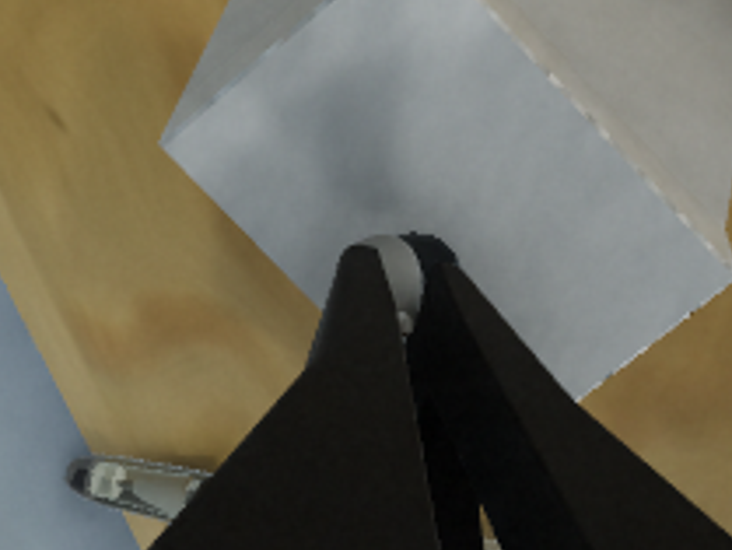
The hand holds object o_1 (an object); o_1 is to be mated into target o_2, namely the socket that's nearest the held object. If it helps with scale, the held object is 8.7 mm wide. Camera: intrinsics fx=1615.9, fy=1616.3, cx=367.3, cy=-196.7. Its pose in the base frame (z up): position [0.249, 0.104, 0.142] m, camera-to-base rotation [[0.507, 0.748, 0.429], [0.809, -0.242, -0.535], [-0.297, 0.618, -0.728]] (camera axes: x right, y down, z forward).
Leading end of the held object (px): [380, 272]
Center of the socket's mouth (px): [416, 274]
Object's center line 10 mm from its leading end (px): [394, 306]
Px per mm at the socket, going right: 8.6
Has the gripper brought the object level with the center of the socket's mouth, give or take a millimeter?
No
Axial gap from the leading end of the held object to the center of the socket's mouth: 5.4 mm
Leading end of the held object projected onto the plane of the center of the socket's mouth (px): [383, 249]
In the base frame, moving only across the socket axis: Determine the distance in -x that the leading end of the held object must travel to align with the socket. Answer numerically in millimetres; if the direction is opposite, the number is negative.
-4.4
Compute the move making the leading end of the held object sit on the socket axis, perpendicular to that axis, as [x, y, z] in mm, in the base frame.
[4.4, 2.2, 0.4]
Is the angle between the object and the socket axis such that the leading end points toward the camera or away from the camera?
Away
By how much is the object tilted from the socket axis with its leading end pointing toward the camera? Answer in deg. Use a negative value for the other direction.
-8
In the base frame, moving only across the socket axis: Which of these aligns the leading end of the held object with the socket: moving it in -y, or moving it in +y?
+y
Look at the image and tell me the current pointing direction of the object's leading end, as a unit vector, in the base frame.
[0.29, -0.62, -0.73]
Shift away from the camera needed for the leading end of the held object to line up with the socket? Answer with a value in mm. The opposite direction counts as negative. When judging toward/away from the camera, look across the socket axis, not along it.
2.7
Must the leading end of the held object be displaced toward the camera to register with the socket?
No
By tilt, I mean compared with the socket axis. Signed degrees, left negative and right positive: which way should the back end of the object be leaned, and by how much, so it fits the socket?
-11°
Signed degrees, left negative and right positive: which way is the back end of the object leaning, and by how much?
+11°
